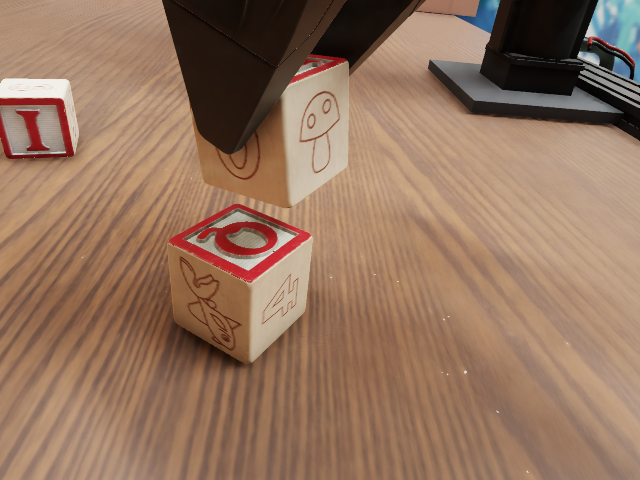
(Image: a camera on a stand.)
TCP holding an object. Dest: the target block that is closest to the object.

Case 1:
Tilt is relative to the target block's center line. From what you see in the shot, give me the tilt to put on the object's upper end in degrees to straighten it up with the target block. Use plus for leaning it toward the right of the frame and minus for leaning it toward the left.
7°
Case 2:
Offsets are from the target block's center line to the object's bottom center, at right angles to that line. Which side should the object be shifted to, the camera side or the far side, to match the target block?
The camera side, 8.5 mm.
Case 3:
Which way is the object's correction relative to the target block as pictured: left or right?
Left
